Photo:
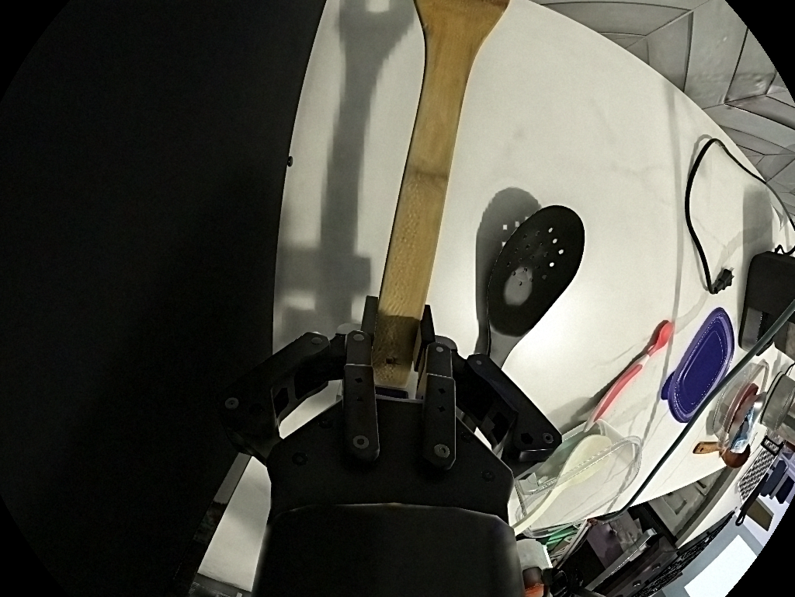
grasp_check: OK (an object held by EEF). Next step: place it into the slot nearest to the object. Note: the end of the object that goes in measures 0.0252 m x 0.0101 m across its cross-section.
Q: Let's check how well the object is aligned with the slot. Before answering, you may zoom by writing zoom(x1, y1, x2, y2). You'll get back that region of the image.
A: zoom(280, 220, 480, 420)
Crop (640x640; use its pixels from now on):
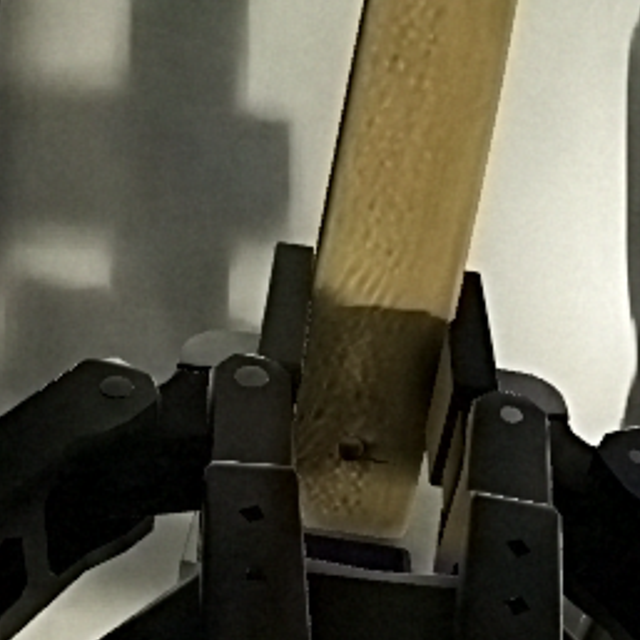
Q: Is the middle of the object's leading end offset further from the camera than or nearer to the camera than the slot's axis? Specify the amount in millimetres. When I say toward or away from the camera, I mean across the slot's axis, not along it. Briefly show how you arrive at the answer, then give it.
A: Leading end at (338, 520), slot at (332, 555)
Gap along the axis ≈ 2.6 mm
Pushed straight in, it lands at (335, 531)
Its miss has a component of 23.7 px further from the camera
Scale that way ≈ 2.72 px/mm
Offset = 23.7 / 2.72 = 8.7 mm
=> 8.7 mm further
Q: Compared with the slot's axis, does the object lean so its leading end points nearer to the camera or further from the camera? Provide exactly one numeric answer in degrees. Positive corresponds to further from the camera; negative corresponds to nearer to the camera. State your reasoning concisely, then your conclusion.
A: If it were straight, the object would be seen about 61° from end-on
It's seen about 56° from end-on
Its tail end leans 61 - 56 = 5° nearer to the camera, so its leading end points further from the camera
=> 5
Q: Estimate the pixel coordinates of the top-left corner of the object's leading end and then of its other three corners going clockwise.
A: (274, 497), (400, 514), (404, 543), (272, 525)
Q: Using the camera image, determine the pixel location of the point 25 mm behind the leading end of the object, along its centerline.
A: (361, 405)
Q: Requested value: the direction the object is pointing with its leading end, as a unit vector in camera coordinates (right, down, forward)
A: [-0.18, 0.93, 0.31]
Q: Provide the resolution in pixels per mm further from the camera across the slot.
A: 2.8
